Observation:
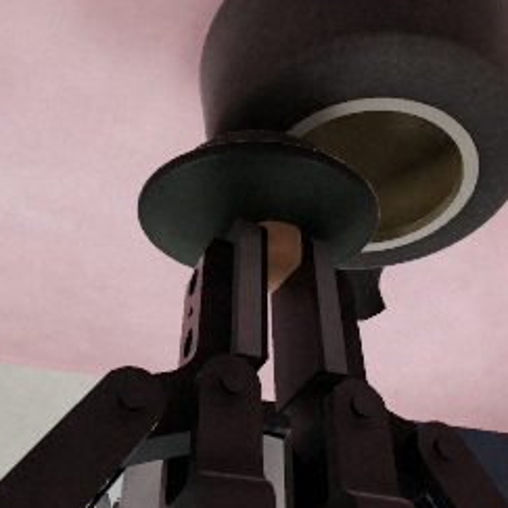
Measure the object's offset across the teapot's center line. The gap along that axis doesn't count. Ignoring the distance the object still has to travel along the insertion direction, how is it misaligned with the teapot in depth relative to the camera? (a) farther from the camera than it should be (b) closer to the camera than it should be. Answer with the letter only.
b

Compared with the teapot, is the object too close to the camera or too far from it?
Too close

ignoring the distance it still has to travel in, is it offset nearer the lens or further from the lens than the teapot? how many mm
nearer the lens, 9.1 mm

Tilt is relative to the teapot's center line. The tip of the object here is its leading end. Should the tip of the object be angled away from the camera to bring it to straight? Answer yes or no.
yes

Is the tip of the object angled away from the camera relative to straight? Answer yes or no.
no

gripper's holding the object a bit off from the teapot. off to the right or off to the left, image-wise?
to the left

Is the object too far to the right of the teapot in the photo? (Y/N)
N
